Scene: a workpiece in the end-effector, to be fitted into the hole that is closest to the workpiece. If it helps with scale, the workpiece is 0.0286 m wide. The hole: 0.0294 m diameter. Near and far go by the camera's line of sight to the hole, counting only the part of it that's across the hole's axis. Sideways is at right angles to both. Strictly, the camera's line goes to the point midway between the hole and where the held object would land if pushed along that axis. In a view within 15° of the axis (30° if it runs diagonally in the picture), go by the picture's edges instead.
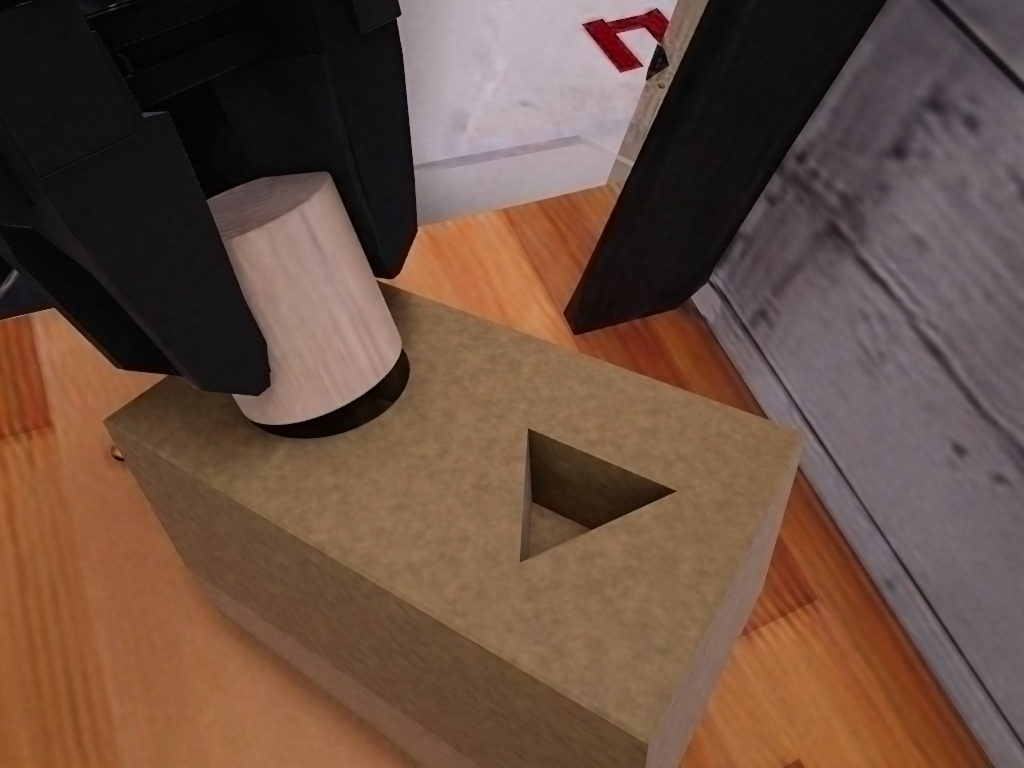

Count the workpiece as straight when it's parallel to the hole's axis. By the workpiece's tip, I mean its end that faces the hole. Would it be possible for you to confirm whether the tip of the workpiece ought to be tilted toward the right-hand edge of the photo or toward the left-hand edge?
It ought to be tilted toward the left-hand edge.

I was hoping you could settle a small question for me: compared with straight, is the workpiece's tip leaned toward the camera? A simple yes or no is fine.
Yes

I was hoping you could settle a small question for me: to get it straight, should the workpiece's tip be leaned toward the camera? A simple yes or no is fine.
No

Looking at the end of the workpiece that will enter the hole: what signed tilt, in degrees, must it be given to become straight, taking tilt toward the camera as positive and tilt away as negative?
-12°

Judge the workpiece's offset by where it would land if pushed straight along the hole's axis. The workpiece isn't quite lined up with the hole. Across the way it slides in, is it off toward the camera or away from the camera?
toward
